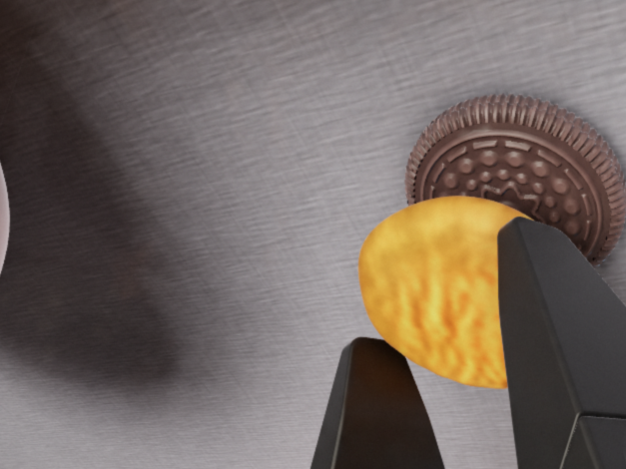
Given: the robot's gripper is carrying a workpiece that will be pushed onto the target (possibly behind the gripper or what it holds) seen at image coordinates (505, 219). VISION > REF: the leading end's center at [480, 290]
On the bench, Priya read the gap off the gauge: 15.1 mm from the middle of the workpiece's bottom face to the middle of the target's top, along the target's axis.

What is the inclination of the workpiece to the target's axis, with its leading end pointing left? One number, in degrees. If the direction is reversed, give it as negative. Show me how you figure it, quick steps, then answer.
Leading end at [480, 290]
10 mm back along its center line: [464, 331]
If it were straight, that would be at [465, 331]
The difference has a component of 1.3 px left
At about 5.91 px/mm, that's 1.3 / 5.91 = 0.2 mm
Its rear end leans asin(0.2 / 10) = 1° that way, so its leading end points right
Answer: -1

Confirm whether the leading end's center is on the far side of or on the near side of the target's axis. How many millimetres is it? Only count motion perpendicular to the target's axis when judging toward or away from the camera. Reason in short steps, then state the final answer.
Leading end at [480, 290], target at [505, 219]
Gap along the axis ≈ 15.1 mm
Pushed straight on, it lands at [498, 238]
Its miss has a component of 19.8 px to the far side
Scale that way ≈ 3.86 px/mm
Offset = 19.8 / 3.86 = 5.1 mm
Answer: 5.1 mm to the far side

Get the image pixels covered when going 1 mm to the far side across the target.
4.0

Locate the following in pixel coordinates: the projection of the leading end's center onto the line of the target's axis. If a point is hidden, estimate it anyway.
[486, 271]

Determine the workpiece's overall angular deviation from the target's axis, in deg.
1
